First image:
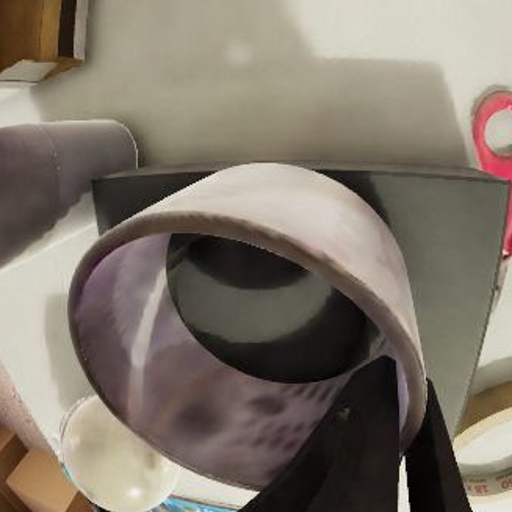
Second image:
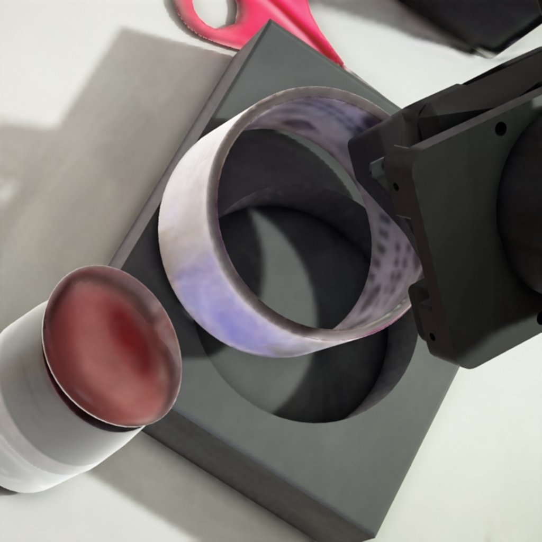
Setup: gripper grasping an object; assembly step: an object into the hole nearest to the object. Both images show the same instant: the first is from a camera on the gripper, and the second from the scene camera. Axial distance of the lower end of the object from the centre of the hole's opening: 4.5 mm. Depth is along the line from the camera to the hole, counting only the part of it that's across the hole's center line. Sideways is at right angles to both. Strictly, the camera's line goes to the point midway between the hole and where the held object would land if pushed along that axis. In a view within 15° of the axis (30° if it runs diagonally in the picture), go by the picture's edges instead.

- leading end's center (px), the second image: [271, 237]
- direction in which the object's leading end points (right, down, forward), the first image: [0.09, -0.42, 0.90]
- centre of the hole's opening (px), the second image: [307, 301]

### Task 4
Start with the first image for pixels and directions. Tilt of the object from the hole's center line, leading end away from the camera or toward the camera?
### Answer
toward

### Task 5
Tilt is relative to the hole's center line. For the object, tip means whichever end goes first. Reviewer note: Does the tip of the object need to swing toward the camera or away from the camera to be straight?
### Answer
The tip needs to swing 5° away from the camera.
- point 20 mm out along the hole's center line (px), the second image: [330, 287]
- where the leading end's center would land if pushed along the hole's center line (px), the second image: [267, 240]
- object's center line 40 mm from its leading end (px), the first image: [229, 393]
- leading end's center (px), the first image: [273, 296]
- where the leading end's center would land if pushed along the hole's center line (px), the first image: [276, 289]
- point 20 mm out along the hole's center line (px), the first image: [234, 382]
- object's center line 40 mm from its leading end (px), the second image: [324, 214]

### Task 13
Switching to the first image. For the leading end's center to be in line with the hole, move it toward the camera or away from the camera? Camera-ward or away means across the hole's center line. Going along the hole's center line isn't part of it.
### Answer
away

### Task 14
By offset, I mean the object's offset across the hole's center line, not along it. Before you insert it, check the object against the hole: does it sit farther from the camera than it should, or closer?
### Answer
Closer
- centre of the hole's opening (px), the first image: [251, 345]
